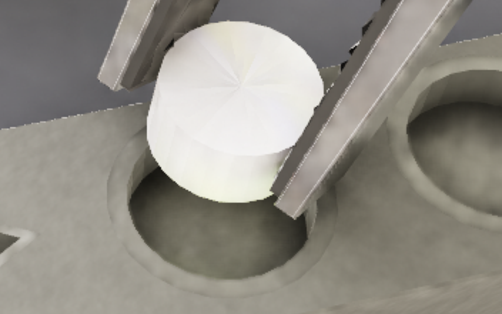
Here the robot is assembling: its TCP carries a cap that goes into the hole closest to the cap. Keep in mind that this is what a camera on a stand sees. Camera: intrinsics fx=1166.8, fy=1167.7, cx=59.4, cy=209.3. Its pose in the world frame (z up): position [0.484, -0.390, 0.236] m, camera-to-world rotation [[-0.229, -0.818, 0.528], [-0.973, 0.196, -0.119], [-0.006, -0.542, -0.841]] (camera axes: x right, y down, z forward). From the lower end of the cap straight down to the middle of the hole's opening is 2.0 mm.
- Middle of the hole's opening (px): (221, 197)
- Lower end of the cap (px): (225, 140)
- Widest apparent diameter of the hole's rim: 191 px
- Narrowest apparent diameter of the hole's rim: 157 px
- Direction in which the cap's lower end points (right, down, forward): [-0.05, 0.51, 0.86]
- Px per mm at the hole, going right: 5.7
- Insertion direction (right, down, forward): [0.01, 0.54, 0.84]
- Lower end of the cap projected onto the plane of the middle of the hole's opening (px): (223, 147)
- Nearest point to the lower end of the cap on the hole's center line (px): (222, 190)

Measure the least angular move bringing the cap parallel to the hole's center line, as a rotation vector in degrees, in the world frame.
[-2, 3, 0]

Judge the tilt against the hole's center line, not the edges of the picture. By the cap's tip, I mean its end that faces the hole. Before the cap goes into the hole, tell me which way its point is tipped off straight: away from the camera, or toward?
Away

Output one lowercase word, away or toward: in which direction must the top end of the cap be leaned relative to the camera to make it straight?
away

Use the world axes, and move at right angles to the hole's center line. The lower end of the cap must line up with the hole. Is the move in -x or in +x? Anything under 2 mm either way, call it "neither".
-x

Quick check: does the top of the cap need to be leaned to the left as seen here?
Yes.

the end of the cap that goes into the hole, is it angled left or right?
left

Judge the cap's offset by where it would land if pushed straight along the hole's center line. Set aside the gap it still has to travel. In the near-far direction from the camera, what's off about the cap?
It's too far from the camera.

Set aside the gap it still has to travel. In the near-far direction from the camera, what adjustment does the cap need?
Move it nearer the camera.

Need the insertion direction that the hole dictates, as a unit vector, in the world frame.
[0.00, 0.00, -1.00]
